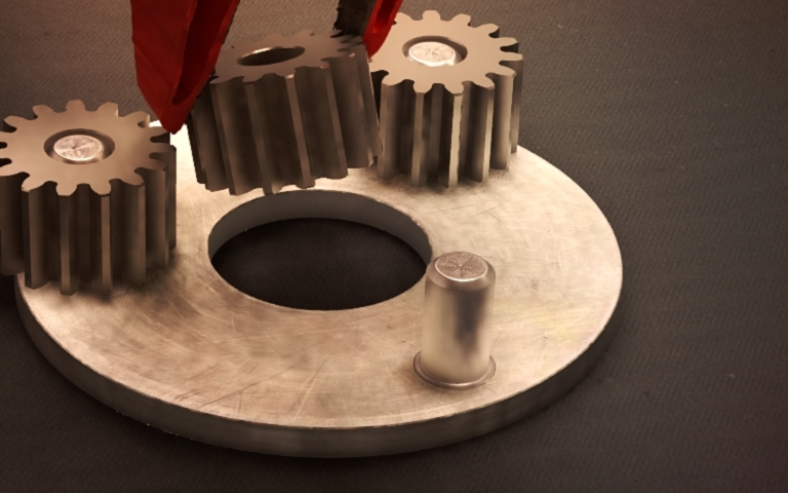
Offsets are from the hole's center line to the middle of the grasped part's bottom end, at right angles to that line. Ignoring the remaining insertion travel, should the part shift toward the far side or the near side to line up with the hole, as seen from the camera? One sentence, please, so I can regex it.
It should shift toward the near side.

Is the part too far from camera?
Yes

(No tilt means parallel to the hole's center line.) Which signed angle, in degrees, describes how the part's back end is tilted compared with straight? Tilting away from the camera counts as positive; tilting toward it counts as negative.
+14°

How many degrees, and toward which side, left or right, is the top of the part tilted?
11 degrees, left

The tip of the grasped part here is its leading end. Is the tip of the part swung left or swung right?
It's swung right.

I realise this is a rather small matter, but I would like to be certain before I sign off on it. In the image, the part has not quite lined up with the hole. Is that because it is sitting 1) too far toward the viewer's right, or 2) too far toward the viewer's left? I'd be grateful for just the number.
2

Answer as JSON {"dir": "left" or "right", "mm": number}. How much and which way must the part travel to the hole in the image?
{"dir": "right", "mm": 7.2}
